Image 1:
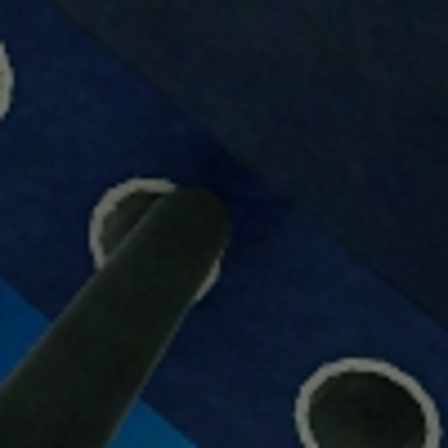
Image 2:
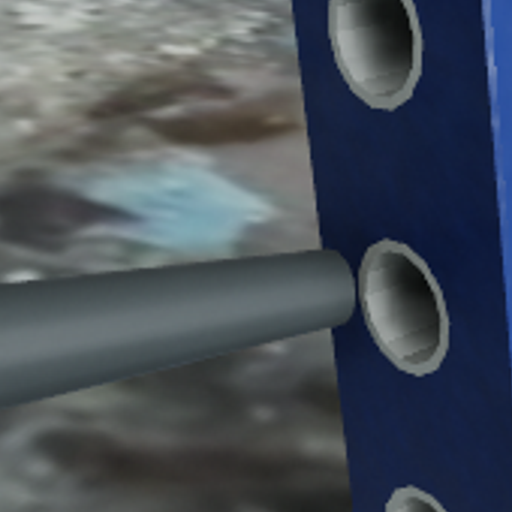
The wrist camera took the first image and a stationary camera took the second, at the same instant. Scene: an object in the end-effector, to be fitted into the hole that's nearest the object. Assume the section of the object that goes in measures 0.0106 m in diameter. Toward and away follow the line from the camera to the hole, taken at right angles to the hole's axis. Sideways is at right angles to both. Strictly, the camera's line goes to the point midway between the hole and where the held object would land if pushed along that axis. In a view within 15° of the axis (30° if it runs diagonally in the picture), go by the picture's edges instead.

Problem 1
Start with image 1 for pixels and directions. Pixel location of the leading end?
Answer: (190, 224)

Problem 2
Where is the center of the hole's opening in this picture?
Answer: (153, 245)

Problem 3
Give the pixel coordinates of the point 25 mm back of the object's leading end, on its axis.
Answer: (87, 368)

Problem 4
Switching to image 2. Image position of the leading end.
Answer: (332, 287)

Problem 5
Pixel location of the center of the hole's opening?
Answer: (402, 308)

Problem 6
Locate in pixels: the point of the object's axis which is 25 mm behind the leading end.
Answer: (90, 330)

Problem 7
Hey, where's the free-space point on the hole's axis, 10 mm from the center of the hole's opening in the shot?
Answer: (317, 339)

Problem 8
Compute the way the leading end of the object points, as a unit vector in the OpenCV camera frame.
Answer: [0.77, -0.13, 0.62]

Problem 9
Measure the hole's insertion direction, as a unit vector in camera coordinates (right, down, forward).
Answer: [0.75, -0.26, 0.61]

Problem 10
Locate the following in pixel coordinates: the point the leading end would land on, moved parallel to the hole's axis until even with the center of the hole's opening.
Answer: (358, 278)

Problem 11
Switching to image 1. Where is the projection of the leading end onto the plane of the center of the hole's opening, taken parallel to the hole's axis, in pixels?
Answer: (206, 209)

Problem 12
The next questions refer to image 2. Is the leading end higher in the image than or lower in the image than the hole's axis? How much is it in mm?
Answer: higher, 4.1 mm

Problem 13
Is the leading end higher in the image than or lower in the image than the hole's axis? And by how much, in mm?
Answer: higher, 4.1 mm

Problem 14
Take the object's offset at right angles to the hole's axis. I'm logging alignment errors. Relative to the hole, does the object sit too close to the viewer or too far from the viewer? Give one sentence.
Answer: It sits too far from the viewer.

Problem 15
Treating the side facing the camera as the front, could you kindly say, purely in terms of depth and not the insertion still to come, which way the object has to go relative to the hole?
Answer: Toward the front

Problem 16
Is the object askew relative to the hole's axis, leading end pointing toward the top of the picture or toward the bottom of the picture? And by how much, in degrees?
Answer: down, 7°

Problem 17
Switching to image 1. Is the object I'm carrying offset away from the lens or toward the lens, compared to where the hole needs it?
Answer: It's offset toward the lens.

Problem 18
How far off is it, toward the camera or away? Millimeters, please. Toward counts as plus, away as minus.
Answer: +6.7 mm

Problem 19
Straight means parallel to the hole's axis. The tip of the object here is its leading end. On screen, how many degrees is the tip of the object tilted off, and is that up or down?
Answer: 7°, up

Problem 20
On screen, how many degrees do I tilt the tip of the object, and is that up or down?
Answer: 7°, down
